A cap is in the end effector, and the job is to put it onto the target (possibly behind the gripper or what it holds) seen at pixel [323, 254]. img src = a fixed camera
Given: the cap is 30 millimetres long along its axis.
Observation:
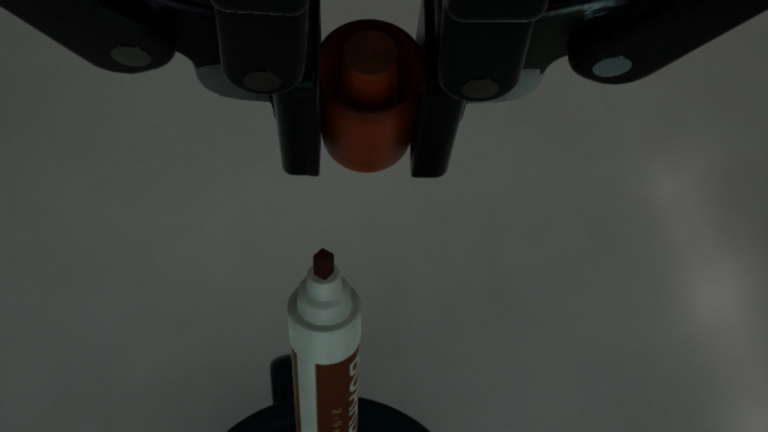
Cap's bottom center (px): (366, 132)
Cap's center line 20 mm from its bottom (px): (369, 82)
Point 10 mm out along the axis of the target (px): (322, 222)
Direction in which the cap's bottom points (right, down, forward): [-0.04, 0.36, 0.93]
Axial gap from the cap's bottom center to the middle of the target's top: 35 mm

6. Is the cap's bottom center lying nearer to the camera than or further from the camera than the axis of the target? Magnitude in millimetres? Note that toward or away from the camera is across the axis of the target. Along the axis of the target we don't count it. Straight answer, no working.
0 mm

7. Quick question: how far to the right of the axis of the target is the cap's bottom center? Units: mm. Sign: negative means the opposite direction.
9

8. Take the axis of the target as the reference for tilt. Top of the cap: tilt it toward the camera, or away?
Away

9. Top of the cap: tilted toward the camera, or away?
Toward

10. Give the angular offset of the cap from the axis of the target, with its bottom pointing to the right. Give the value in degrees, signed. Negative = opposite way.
0.2
